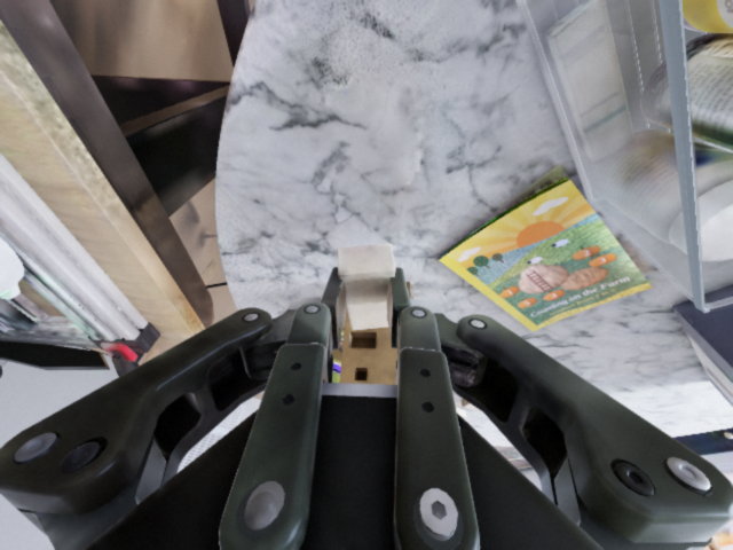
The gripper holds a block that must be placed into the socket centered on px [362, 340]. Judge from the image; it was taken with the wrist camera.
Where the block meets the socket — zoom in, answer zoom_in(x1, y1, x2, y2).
zoom_in(280, 230, 440, 390)
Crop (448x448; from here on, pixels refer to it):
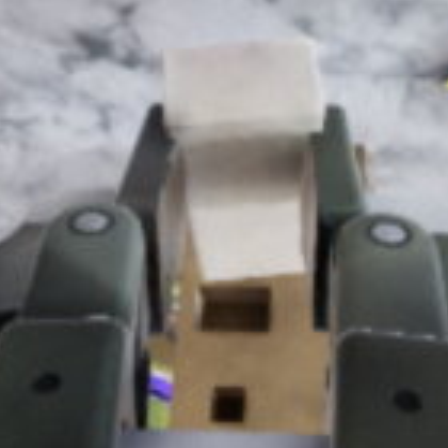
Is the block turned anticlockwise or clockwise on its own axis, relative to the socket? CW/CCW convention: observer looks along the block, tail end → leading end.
Anticlockwise
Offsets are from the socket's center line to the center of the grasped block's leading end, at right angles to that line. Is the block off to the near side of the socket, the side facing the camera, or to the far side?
near
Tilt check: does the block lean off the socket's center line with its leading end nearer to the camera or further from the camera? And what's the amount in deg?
0 degrees
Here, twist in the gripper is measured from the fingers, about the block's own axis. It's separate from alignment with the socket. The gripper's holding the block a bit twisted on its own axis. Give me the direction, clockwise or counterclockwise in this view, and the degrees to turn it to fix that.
Clockwise, 7°
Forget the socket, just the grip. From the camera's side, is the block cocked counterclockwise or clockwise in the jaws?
counterclockwise
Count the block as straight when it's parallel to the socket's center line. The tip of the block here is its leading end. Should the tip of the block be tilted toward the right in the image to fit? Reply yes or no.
yes
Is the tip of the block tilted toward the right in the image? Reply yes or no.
no
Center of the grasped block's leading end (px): (251, 248)
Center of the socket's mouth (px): (232, 308)
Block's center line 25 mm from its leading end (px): (249, 207)
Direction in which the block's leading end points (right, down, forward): [0.03, 0.49, 0.87]
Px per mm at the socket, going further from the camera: 2.9
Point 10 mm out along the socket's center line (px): (230, 300)
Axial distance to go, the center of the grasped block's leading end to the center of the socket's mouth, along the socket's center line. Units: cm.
Unclear at this size: about 7.5 to 10.2 cm. A closer look would settle it.
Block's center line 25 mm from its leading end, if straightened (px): (245, 208)
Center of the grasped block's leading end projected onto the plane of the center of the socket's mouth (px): (264, 331)
